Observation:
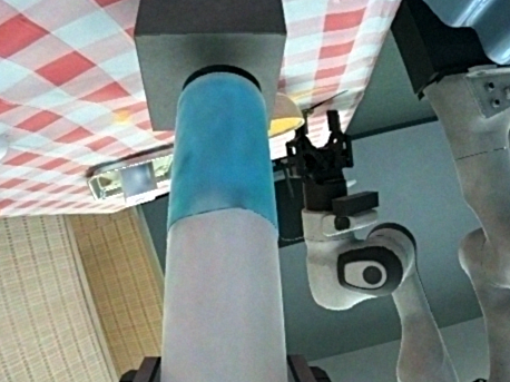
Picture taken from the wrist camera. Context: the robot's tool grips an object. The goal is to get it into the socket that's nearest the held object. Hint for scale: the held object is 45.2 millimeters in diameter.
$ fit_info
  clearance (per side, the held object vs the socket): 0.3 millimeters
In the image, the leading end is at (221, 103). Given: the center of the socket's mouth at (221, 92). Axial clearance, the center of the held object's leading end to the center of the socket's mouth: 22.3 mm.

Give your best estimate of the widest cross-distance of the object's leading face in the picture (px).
83 px
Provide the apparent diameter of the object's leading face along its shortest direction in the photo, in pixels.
62 px
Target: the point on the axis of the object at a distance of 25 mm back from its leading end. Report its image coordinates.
(221, 135)
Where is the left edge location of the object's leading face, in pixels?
(179, 104)
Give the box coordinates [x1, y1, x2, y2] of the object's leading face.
[179, 71, 262, 133]
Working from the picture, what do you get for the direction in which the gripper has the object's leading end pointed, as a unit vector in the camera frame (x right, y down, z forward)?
[-0.02, -0.91, 0.42]
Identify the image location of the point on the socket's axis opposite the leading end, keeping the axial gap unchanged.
(221, 121)
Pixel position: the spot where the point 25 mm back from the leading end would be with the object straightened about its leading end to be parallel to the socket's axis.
(221, 141)
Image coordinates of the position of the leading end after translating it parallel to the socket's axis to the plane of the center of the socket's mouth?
(220, 74)
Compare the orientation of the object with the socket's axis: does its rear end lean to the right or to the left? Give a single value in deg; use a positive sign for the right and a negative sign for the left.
0
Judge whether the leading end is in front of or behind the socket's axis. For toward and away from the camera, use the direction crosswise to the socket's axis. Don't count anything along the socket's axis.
In front
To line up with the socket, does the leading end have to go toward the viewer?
No
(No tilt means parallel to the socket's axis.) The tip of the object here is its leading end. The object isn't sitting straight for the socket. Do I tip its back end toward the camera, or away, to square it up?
Away
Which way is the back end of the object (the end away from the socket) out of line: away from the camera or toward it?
Toward it
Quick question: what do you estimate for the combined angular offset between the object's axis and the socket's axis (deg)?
10 degrees
